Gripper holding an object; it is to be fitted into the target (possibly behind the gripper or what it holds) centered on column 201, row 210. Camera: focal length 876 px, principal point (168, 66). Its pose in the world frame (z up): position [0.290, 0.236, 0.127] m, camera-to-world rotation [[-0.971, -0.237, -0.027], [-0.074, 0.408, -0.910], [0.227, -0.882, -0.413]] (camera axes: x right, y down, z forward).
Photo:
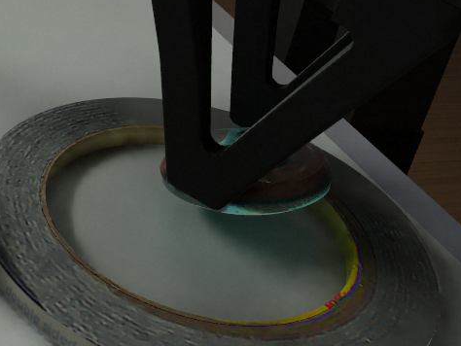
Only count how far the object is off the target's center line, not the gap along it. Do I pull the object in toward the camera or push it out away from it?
Pull it in toward the camera, 8.3 mm.
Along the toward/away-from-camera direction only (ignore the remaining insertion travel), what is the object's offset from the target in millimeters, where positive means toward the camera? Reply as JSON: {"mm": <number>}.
{"mm": -8.3}
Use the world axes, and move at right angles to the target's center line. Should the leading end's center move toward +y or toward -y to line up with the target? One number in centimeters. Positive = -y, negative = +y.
-0.70
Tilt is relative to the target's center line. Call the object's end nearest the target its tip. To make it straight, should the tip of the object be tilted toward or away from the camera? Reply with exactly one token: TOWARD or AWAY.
AWAY
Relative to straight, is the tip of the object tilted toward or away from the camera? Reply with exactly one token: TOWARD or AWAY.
TOWARD
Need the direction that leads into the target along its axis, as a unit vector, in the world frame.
[0.00, 0.00, -1.00]
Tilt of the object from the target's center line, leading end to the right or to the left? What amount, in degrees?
Right, 14.3°
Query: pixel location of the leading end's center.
(245, 183)
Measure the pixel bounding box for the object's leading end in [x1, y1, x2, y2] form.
[165, 153, 326, 219]
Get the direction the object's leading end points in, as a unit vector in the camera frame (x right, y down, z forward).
[0.00, 0.96, 0.28]
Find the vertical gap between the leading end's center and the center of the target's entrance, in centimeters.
0.63 cm
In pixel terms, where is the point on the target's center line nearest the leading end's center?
(207, 189)
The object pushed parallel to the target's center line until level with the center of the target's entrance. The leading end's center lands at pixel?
(238, 203)
